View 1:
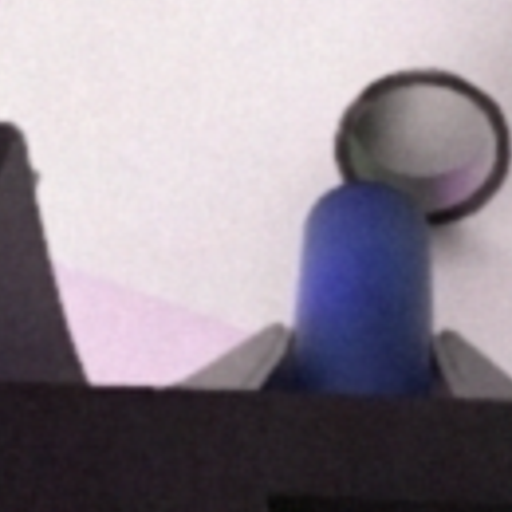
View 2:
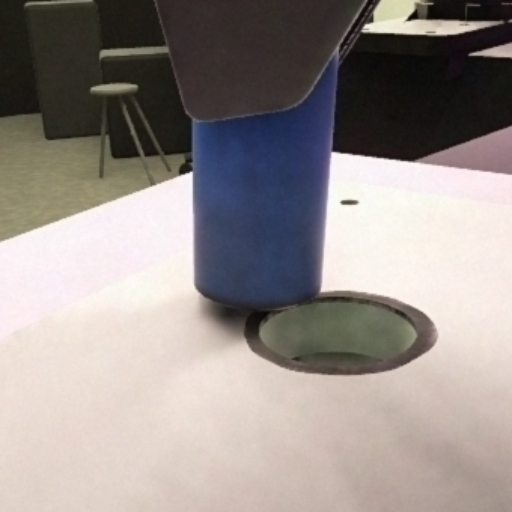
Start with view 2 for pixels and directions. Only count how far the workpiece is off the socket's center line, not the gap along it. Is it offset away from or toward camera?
Away
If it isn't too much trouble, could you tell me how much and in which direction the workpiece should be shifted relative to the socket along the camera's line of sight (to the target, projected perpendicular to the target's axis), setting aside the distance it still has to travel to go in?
9 mm toward the camera
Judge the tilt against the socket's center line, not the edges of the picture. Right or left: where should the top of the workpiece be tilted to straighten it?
left
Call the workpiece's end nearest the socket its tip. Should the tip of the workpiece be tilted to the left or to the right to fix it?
The tip should be tilted to the right.
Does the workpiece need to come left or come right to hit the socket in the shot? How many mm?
Right, 9 mm
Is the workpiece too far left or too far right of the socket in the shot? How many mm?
Left, 9 mm
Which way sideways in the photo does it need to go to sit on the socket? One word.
right
